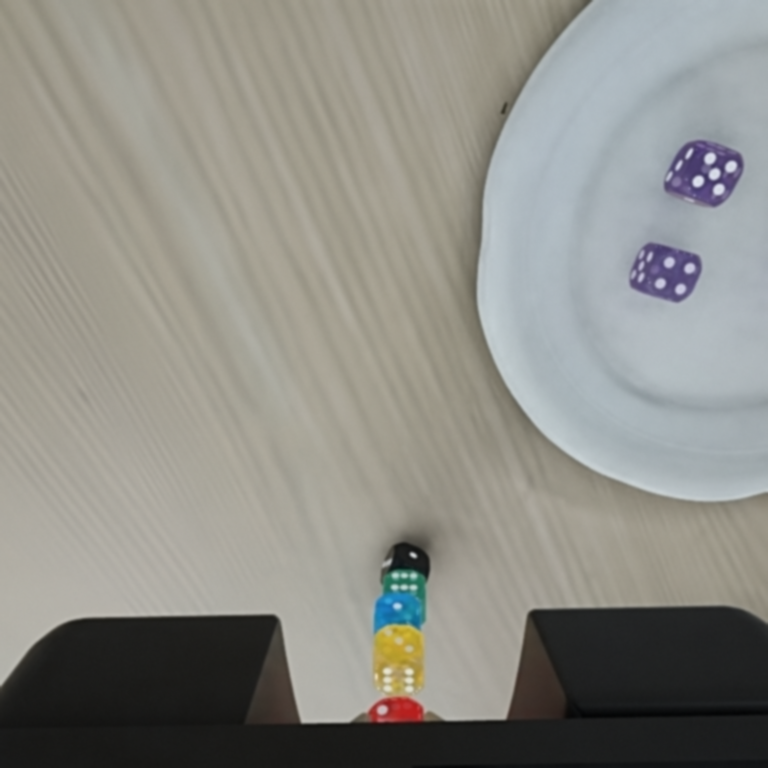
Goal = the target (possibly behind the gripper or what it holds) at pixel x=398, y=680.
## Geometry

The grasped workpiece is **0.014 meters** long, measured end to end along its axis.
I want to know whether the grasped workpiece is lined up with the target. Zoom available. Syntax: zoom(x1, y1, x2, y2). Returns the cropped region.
zoom(340, 640, 460, 760)
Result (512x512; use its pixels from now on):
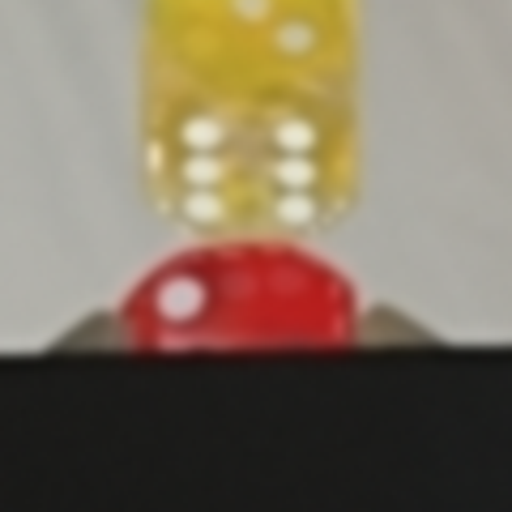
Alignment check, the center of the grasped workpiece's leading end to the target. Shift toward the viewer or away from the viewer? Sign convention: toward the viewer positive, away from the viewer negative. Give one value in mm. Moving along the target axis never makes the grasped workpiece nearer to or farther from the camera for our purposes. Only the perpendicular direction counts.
1
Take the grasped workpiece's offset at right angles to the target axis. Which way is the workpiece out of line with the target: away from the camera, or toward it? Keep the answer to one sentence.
It is out of line away from the camera.
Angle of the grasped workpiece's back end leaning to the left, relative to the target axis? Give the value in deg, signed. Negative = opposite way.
-3
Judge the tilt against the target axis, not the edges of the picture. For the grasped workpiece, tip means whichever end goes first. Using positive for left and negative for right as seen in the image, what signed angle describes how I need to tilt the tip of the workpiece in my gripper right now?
-3°
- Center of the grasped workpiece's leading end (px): [243, 319]
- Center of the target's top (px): [249, 172]
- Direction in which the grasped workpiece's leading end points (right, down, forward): [0.00, -0.36, 0.93]
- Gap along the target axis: 10 mm
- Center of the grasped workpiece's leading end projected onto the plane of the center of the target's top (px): [247, 180]
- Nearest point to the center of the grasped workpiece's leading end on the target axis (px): [246, 310]
